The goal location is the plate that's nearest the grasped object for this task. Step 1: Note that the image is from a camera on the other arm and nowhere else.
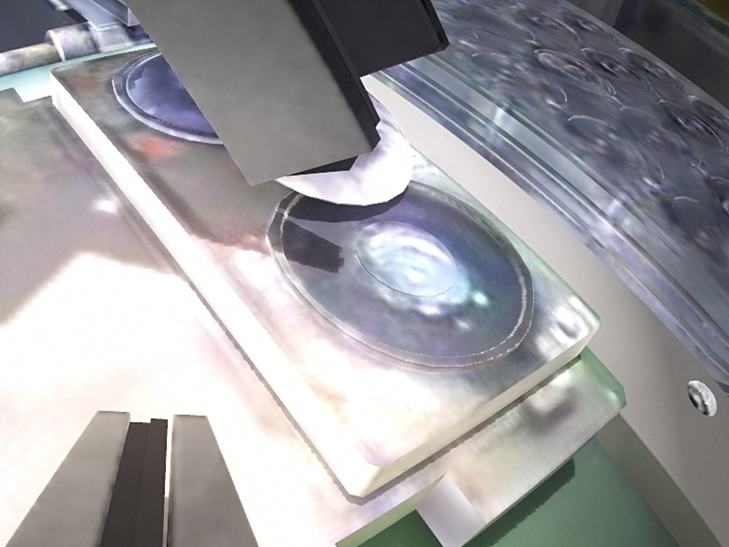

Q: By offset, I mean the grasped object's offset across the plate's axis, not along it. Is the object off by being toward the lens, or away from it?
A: Away from the lens, 3.1 mm.
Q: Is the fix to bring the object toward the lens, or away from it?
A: Toward the lens, 3.1 mm.
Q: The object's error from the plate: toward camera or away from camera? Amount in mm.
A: Away from camera, 3.1 mm.
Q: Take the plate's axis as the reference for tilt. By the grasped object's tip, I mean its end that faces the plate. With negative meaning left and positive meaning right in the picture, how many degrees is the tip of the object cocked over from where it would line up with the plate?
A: -13°
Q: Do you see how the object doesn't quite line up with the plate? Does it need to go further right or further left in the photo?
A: It needs to go further left.
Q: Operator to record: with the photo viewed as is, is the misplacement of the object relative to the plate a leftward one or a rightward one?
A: Rightward
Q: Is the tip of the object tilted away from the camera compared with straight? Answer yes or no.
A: yes
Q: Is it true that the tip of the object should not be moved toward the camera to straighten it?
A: No
